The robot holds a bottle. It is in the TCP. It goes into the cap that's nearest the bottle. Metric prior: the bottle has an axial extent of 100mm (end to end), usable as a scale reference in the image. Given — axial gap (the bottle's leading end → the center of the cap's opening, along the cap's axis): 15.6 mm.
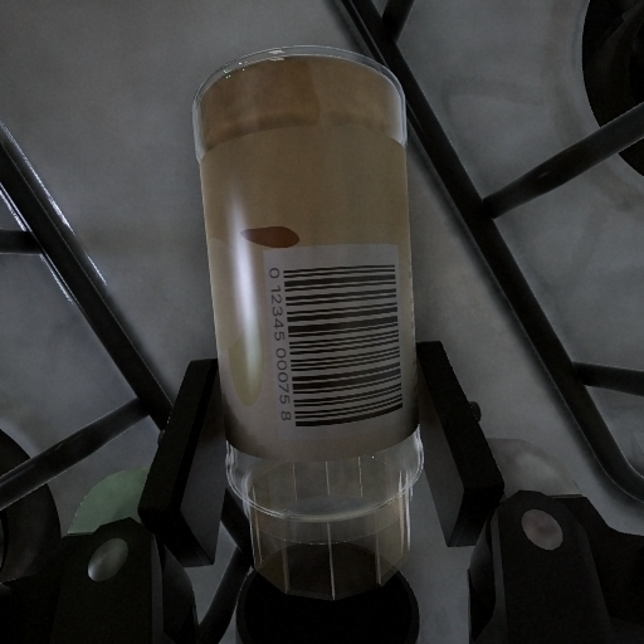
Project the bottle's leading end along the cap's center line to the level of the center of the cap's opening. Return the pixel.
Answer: (329, 596)
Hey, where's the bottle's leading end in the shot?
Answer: (330, 535)
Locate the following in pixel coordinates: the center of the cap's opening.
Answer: (327, 597)
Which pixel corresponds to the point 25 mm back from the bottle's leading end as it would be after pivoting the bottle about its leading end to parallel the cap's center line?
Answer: (333, 435)
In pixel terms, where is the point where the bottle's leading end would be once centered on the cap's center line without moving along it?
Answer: (329, 536)
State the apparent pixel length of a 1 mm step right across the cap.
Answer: 4.1
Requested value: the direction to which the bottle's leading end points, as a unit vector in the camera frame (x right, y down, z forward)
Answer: [0.07, 0.99, 0.09]
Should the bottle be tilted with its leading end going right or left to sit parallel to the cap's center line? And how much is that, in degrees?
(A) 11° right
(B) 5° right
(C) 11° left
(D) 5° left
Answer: D
